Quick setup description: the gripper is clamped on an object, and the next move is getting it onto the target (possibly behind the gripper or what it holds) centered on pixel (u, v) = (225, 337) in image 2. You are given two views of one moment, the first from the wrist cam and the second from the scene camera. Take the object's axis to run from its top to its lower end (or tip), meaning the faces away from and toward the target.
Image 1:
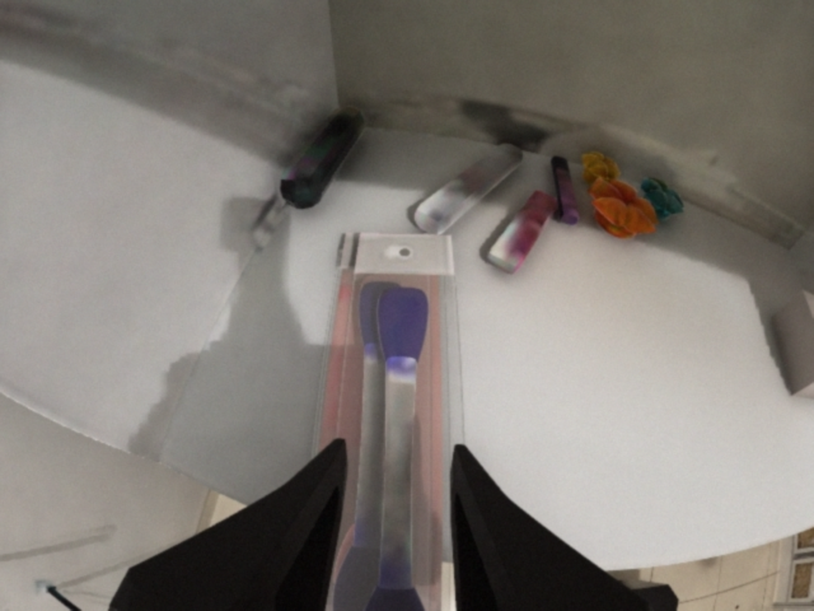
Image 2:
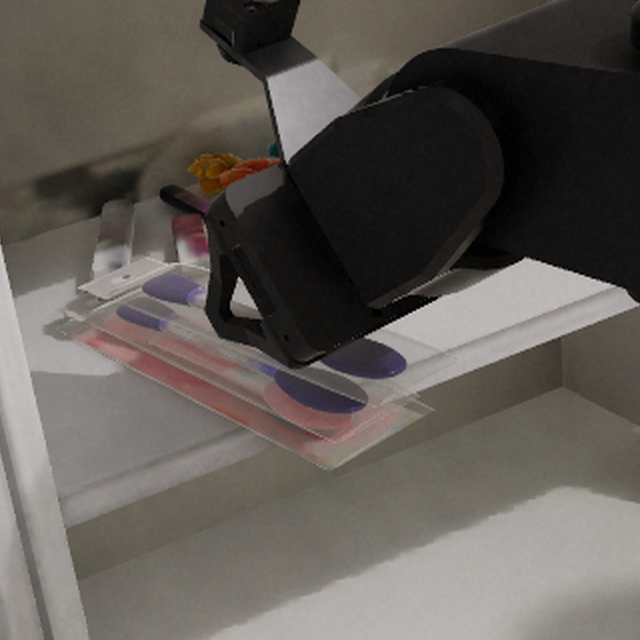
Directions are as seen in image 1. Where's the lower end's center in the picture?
(399, 439)
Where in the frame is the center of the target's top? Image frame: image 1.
(371, 446)
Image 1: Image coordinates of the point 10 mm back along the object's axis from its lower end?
(399, 433)
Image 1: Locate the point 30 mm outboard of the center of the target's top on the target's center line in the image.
(362, 427)
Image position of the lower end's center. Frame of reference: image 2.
(237, 321)
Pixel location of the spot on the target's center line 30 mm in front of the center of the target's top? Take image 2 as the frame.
(215, 275)
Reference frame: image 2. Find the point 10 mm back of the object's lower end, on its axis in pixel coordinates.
(234, 301)
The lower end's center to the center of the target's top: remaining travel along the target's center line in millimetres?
2.9 mm
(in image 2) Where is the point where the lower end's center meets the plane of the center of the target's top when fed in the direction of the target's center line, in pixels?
(238, 327)
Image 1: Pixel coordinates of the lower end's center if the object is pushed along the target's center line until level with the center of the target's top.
(399, 441)
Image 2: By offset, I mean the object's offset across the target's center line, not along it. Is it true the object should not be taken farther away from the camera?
Yes
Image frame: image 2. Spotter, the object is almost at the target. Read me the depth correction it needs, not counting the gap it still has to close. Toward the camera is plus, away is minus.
+7.7 mm
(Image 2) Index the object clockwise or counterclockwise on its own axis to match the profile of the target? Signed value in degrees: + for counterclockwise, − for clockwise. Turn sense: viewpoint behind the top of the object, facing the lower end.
0
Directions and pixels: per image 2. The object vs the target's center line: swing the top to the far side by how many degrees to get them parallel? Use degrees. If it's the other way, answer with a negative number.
-1
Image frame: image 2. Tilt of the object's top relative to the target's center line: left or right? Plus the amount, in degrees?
left, 1°
